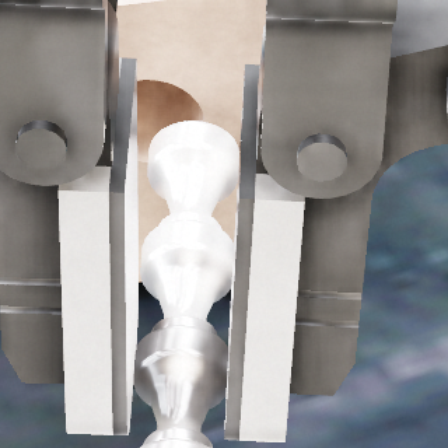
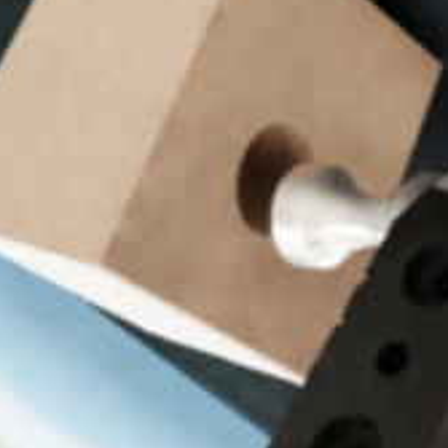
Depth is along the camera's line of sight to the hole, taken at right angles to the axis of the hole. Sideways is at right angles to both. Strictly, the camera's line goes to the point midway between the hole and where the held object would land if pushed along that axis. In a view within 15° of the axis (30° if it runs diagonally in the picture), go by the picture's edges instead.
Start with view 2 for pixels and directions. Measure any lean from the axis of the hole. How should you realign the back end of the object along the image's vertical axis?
Tilt it down

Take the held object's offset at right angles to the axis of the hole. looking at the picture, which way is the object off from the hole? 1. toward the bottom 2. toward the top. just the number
1

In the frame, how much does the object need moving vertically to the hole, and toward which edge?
3.2 mm, toward the top edge

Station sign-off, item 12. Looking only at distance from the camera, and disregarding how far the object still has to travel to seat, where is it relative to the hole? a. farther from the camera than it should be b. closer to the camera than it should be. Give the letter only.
b

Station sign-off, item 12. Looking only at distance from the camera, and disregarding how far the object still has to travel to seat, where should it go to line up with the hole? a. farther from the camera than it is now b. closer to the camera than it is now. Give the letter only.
a

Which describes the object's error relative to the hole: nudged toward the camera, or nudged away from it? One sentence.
It's nudged toward the camera.
